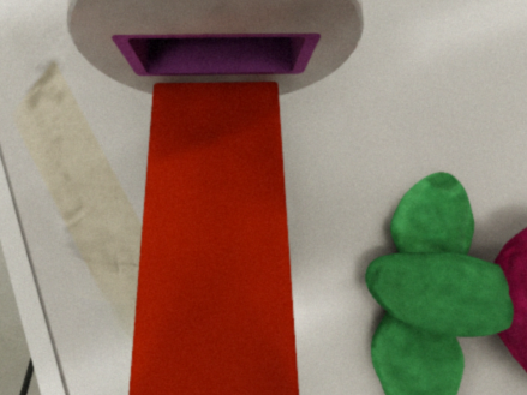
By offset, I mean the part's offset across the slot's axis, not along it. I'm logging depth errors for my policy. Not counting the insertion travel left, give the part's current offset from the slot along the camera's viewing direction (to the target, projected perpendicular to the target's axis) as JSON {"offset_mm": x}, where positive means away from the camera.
{"offset_mm": 15}
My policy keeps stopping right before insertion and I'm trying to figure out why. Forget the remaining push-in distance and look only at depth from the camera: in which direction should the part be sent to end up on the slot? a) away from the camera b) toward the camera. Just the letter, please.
b
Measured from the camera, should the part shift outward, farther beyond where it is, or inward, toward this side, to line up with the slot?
Inward
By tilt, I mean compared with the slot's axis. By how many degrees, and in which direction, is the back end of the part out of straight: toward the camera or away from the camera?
10.8°, toward the camera
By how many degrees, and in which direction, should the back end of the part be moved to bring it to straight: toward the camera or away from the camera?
10.8°, away from the camera
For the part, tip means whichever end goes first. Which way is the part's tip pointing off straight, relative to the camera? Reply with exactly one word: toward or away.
away
